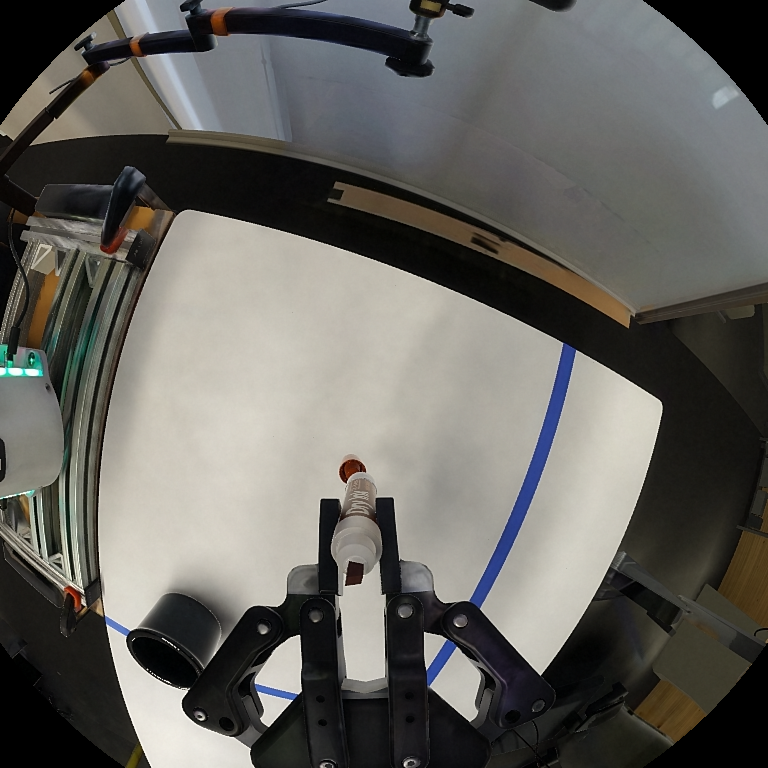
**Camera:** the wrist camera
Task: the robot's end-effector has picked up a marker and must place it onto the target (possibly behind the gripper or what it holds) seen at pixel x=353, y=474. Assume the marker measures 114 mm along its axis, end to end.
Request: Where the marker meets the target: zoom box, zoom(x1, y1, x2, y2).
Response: zoom(290, 440, 390, 540)
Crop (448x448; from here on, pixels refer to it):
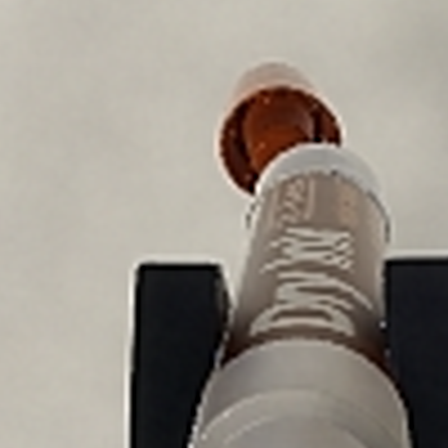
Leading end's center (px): x=319, y=206
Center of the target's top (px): x=282, y=156
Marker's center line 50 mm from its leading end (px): x=311, y=319
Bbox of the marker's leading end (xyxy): [254, 142, 385, 268]
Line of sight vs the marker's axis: 13.6°
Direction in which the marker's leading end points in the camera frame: [-0.05, 0.08, 1.00]
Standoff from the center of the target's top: 11.5 mm
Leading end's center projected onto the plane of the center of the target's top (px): x=314, y=181

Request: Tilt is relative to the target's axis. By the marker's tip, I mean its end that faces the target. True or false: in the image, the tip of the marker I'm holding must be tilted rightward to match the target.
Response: False

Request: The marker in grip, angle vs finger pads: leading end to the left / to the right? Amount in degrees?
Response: Right, 0.7°

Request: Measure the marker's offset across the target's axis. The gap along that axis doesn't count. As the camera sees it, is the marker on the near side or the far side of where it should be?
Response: the far side

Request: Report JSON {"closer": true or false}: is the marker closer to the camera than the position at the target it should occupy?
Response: {"closer": false}

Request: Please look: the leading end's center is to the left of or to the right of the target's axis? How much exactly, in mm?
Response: Right, 3.7 mm

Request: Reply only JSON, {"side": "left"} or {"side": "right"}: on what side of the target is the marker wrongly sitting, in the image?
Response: {"side": "right"}

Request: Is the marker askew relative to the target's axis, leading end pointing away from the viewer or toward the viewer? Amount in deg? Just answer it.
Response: Away, 5.9°
